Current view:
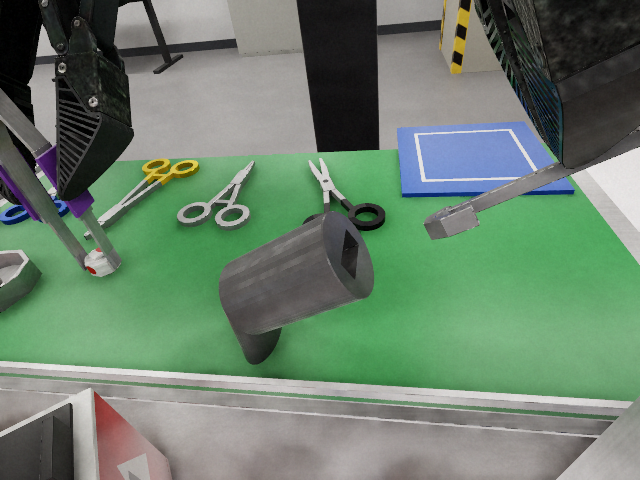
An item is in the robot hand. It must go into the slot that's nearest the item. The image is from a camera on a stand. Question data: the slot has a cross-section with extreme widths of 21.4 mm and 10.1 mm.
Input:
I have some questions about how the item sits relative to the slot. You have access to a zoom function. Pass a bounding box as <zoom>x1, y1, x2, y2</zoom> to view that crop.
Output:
<zoom>240, 80, 600, 440</zoom>
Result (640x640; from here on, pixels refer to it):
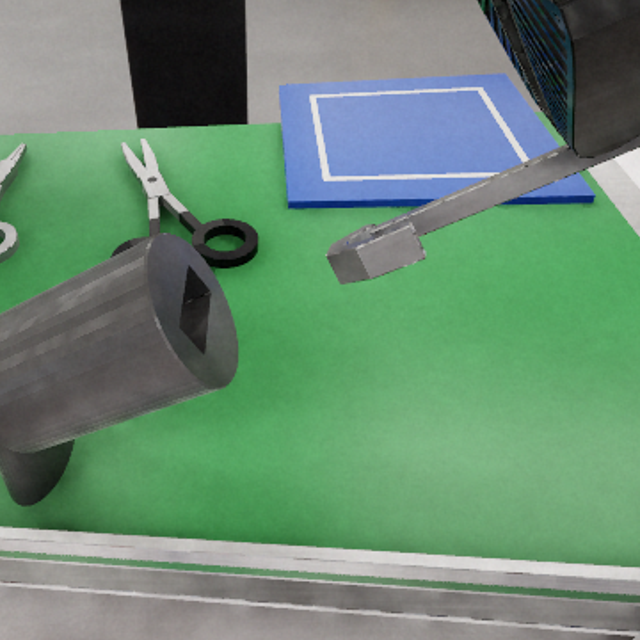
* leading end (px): (334, 264)
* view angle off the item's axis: 77 deg
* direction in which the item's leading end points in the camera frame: [-0.79, 0.37, 0.48]
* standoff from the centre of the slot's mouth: 32 mm
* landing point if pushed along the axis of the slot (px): (204, 317)

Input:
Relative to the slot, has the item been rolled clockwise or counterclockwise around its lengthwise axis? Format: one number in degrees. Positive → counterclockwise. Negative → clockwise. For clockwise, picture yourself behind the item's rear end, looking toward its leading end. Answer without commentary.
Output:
-25

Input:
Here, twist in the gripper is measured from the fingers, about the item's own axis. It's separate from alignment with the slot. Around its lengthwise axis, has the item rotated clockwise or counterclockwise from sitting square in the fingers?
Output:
clockwise

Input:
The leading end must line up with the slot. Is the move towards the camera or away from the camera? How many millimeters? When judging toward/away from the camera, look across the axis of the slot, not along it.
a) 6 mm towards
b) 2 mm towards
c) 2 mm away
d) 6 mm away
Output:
b

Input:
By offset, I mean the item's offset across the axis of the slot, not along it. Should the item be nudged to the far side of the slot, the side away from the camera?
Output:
No
